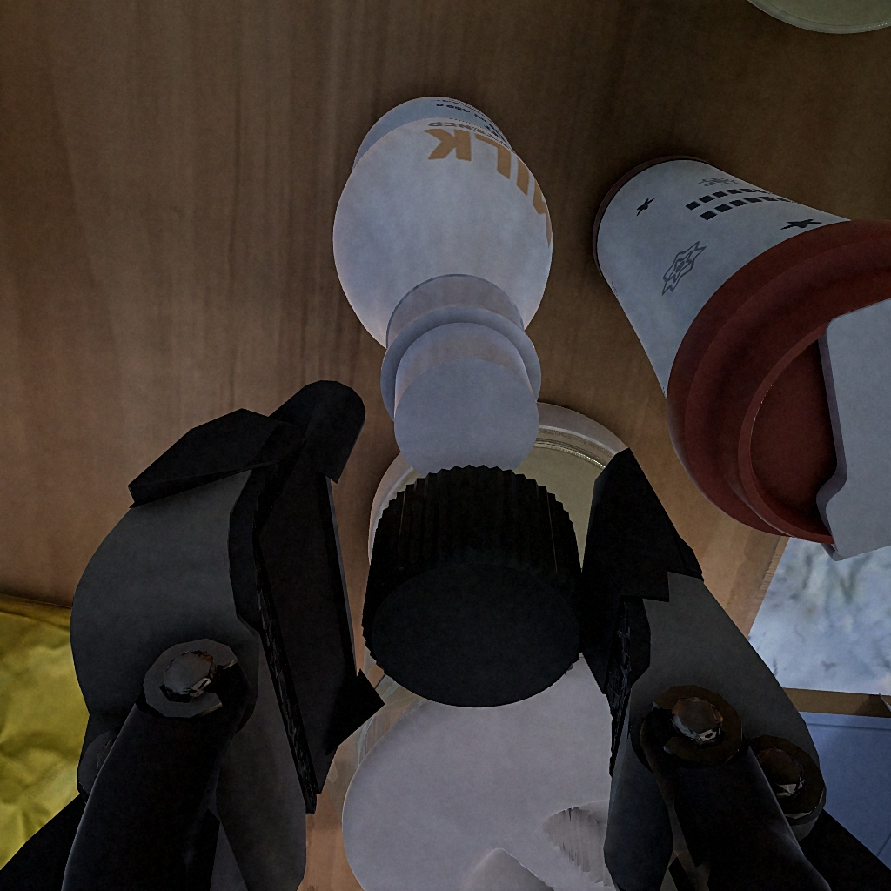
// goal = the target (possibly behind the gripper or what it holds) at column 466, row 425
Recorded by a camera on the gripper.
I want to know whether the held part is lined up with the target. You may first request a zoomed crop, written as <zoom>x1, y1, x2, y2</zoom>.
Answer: <zoom>230, 290, 670, 730</zoom>
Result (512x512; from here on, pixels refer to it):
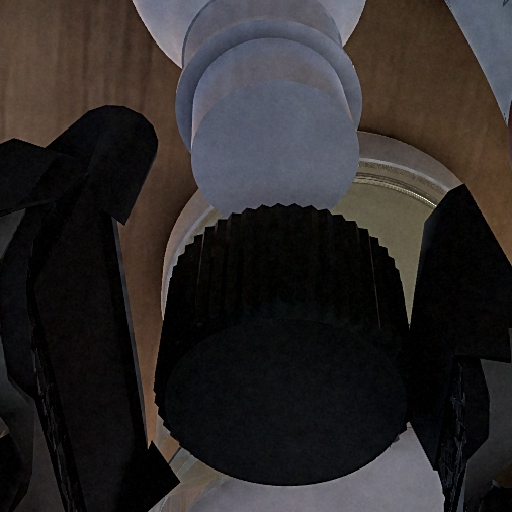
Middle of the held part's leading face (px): (285, 297)
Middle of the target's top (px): (275, 158)
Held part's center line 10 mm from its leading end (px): (285, 350)
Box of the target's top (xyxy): [190, 79, 359, 229]
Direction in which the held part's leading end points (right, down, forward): [0.03, -0.56, 0.83]

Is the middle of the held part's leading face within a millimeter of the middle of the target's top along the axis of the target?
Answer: No
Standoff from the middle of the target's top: 25 mm
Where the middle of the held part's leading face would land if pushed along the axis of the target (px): (273, 202)

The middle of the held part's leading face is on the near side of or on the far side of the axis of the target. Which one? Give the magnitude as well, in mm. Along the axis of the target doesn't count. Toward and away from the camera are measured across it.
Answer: 8 mm to the far side

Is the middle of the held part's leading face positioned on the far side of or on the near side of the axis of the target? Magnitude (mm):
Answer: 8 mm to the far side

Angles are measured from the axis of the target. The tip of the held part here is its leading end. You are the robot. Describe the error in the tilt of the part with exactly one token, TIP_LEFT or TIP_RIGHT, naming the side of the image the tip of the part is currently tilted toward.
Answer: TIP_RIGHT

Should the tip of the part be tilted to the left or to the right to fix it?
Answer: The tip should be tilted to the left.

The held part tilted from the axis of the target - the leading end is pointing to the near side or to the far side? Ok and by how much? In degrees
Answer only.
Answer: 4° to the near side

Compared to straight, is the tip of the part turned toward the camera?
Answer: Yes
